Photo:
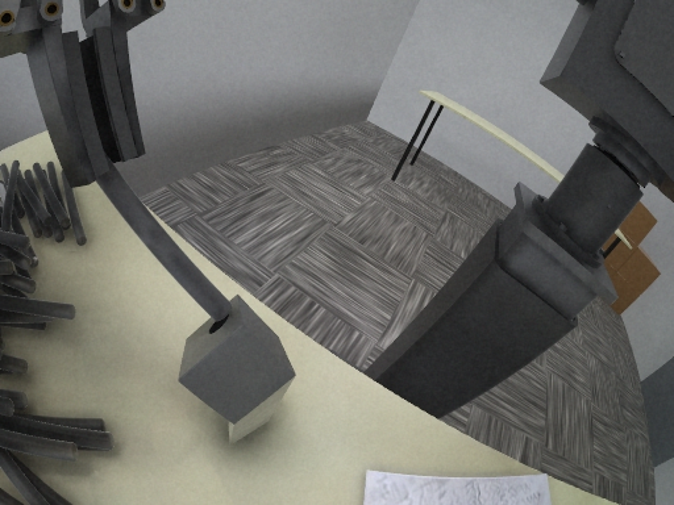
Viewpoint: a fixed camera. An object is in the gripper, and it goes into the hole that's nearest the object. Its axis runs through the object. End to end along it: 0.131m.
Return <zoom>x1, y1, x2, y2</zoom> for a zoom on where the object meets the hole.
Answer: <zoom>160, 230, 300, 370</zoom>
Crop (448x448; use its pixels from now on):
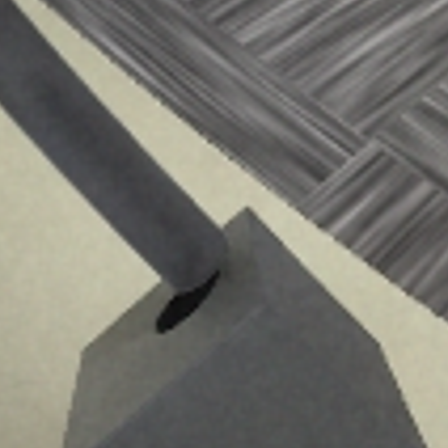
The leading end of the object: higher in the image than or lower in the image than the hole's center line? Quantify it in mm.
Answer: Higher, 5.3 mm
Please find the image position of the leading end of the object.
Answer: [208, 270]
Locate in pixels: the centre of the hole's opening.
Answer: [186, 300]
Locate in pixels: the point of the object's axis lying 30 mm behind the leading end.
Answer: [61, 115]
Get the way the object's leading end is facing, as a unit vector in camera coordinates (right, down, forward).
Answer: [0.60, 0.74, 0.30]
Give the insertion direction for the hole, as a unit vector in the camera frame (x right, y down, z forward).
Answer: [0.56, 0.75, 0.35]
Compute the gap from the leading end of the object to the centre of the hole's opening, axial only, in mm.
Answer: 1.6 mm
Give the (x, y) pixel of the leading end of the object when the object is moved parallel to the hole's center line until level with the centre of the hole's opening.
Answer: [215, 277]
